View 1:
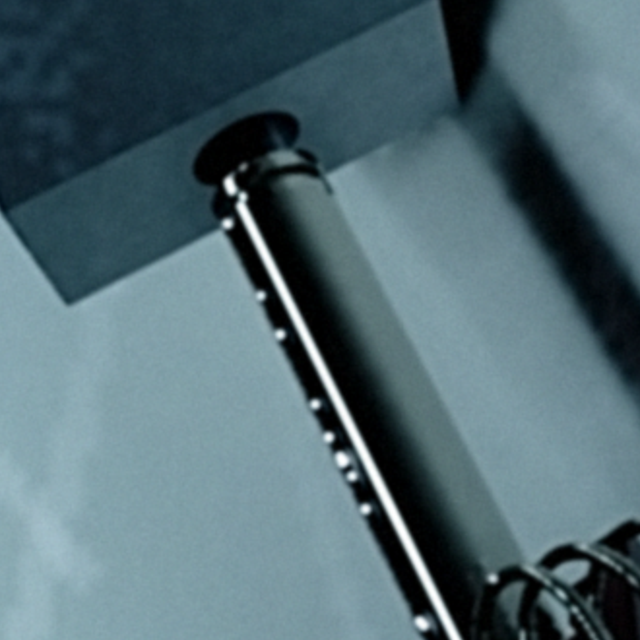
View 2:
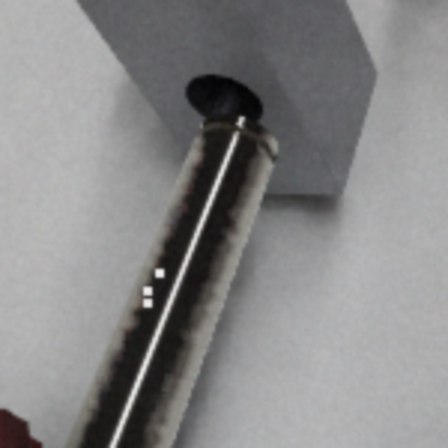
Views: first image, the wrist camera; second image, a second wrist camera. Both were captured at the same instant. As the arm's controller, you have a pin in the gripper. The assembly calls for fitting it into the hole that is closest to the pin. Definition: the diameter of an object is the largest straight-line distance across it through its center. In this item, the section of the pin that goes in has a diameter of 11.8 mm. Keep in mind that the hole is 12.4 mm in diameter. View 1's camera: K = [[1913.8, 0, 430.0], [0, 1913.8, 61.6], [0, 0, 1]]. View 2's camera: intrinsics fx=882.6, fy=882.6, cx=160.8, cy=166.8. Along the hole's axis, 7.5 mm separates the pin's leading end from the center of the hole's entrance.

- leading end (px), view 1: (263,183)
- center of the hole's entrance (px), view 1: (246,149)
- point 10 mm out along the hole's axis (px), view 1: (286,223)
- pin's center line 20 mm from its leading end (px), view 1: (346,345)
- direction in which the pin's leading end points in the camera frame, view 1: [-0.44, -0.76, 0.48]
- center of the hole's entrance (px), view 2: (223,101)
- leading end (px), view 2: (239,138)
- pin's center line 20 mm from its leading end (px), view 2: (193,254)
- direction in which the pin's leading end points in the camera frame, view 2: [0.35, -0.79, 0.50]
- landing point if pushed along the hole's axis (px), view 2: (254,98)
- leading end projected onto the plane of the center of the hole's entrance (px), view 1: (233,127)
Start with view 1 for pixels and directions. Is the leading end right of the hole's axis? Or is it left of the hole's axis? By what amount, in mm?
0 mm
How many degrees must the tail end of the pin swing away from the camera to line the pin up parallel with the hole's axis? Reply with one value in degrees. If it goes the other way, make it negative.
-0.1
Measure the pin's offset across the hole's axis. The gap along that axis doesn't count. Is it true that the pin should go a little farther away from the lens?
Yes
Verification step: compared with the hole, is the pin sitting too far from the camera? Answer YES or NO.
NO
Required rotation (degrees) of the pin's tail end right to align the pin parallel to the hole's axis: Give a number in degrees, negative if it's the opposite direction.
+1.1
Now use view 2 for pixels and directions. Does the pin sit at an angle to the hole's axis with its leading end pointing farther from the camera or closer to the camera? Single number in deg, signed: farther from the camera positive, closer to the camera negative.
+0.8
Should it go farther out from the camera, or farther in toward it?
Farther out from the camera, 4 mm.
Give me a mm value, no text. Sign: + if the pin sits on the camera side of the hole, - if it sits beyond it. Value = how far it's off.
4
